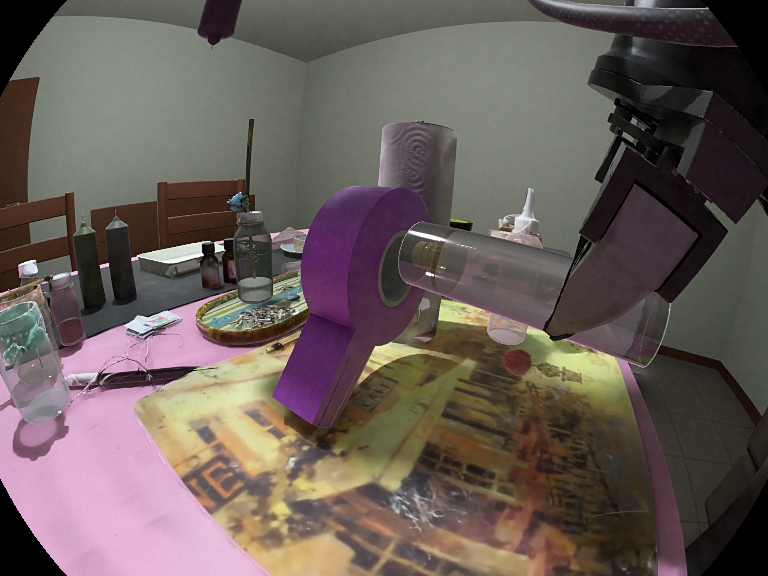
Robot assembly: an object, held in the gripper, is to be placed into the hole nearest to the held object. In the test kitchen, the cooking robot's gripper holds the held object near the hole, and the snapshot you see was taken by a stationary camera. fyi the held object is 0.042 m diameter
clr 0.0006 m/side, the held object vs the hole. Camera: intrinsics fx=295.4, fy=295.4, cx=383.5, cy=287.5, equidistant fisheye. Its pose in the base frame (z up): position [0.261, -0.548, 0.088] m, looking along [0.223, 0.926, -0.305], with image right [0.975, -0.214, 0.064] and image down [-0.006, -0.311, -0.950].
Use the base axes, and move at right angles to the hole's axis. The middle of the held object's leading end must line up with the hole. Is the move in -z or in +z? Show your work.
Move down in the image ≈ 12.3 mm, along [-0.17, -0.17, -0.97]
Move away from the camera ≈ -8.7 mm, along [0.69, 0.68, -0.24]
z: 12.3 × -0.97 + -8.7 × -0.24 = -9.8 mm
=> -z
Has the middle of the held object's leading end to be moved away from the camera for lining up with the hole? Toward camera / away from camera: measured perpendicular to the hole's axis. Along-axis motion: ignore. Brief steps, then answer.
Leading end at (418, 253), hole at (399, 269)
Gap along the axis ≈ 6.3 mm
Pushed straight in, it lands at (409, 251)
Its miss has a component of 6.2 px away from the camera
Scale that way ≈ 0.71 px/mm
Offset = 6.2 / 0.71 = 8.7 mm
=> no
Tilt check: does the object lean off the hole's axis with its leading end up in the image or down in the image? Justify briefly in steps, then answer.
Leading end at (418, 253)
50 mm back along its center line: (488, 273)
If it were straight, that would be at (492, 268)
The difference has a component of 6.0 px down in the image
At about 1.71 px/mm, that's 6.0 / 1.71 = 3.5 mm
Its rear end leans asin(3.5 / 50) = 4° that way, so its leading end points up in the image
=> up
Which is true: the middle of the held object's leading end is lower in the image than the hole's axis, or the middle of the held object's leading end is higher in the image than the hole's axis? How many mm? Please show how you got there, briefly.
Leading end at (418, 253), hole at (399, 269)
Gap along the axis ≈ 6.3 mm
Pushed straight in, it lands at (409, 251)
Its miss has a component of 18.8 px up in the image
Scale that way ≈ 1.53 px/mm
Offset = 18.8 / 1.53 = 12.3 mm
=> higher, 12.3 mm
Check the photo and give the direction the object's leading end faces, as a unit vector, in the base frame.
[-0.60, 0.80, 0.04]
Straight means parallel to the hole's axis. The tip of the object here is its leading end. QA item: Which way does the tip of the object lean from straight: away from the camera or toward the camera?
The tip leans 7° away from the camera.
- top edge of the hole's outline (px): (406, 236)
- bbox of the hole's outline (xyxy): [381, 235, 415, 301]
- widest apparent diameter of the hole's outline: 67 px
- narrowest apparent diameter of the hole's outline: 32 px
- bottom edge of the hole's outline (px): (393, 301)
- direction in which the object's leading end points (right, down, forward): [-0.75, -0.28, 0.59]
